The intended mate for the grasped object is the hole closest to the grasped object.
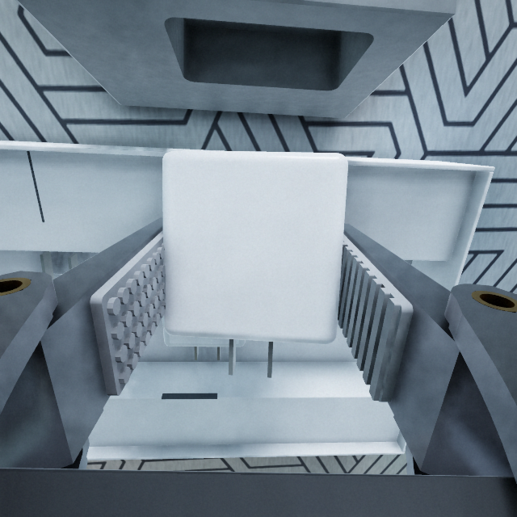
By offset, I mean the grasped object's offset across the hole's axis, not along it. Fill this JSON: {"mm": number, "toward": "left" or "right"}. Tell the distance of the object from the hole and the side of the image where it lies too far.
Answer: {"mm": 1.8, "toward": "left"}

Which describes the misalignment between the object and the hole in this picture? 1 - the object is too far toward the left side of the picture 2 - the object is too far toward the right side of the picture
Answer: 1

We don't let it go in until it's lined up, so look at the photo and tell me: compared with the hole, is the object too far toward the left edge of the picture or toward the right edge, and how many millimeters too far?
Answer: Toward the left edge, 1.8 mm

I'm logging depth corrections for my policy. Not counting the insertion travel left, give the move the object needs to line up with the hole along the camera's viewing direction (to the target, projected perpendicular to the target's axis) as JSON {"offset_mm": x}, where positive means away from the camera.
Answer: {"offset_mm": 4.5}

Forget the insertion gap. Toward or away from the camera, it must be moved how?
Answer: Away from the camera

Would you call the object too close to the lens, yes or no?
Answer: Yes
